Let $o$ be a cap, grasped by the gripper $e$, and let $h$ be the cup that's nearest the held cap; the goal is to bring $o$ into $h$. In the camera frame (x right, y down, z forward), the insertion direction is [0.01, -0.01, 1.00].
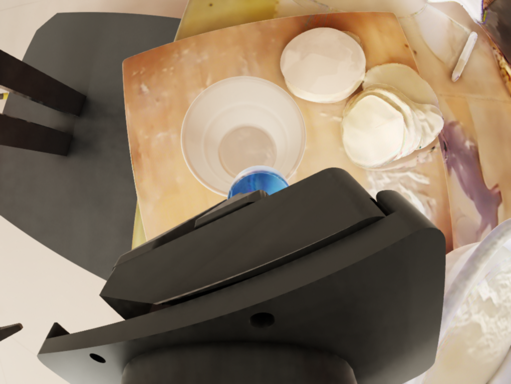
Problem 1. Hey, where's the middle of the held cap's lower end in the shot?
[260, 195]
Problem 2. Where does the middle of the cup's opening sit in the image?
[242, 134]
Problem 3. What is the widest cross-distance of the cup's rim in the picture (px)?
123
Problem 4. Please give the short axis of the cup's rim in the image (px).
118
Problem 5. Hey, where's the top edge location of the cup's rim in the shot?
[243, 77]
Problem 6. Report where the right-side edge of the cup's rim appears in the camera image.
[304, 134]
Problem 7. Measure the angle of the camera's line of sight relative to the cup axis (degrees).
12
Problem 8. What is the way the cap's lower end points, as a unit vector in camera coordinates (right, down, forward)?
[0.02, -0.30, 0.95]
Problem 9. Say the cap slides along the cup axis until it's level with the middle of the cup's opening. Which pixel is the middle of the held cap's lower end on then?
[260, 195]
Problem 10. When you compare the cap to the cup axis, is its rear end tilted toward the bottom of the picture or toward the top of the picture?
Down
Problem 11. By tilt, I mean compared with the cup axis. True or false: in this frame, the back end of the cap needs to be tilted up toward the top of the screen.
True
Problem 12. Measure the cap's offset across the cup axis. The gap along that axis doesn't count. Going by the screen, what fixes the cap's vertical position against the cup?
Bring it higher
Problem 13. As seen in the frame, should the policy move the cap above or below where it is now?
Above
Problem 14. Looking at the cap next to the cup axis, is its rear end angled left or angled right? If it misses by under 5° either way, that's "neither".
neither
